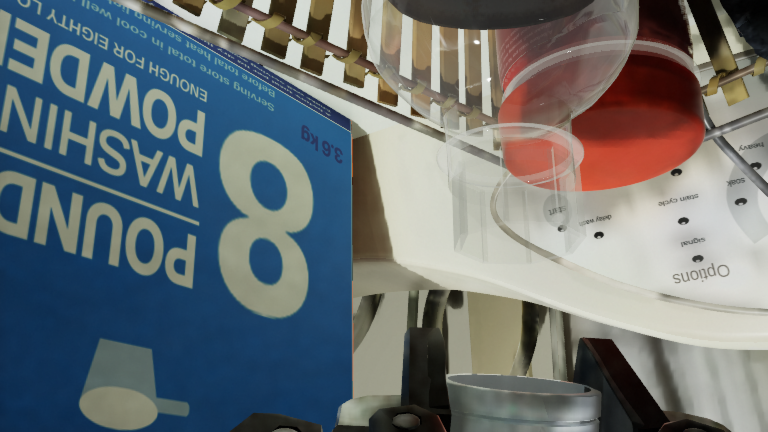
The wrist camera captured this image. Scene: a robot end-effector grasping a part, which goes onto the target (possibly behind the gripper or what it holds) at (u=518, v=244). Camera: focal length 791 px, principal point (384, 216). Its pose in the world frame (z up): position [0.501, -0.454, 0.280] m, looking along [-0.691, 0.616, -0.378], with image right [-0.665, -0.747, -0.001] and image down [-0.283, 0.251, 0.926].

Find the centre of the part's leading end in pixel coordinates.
(518, 383)

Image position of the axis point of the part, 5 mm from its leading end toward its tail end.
(516, 409)

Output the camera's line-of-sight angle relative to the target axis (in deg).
70.1 degrees

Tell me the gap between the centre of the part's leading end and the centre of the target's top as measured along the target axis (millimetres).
27.2 mm

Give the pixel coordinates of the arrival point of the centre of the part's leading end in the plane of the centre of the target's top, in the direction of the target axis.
(509, 249)

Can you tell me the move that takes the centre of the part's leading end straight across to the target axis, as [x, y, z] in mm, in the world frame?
[1.2, -2.8, 0.0]

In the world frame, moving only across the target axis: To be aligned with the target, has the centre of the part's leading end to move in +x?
Yes

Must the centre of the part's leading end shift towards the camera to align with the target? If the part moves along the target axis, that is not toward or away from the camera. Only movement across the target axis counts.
Yes

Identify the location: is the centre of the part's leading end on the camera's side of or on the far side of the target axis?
Far side

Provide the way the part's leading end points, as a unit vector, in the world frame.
[0.17, -0.24, -0.95]

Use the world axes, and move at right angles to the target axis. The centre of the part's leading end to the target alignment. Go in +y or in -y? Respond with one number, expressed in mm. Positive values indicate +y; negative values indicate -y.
-2.8

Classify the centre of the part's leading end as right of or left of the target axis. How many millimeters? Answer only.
Left, 1.7 mm

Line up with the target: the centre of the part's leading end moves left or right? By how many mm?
Right, 1.7 mm

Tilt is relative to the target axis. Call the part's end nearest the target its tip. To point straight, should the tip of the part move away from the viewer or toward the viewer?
away

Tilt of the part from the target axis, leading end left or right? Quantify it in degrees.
Right, 6.8 degrees

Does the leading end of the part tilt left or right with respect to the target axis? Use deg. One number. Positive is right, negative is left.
+6.8

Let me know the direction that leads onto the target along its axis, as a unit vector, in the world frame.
[0.00, 0.00, -1.00]

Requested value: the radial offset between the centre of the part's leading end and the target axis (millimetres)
3.1 mm
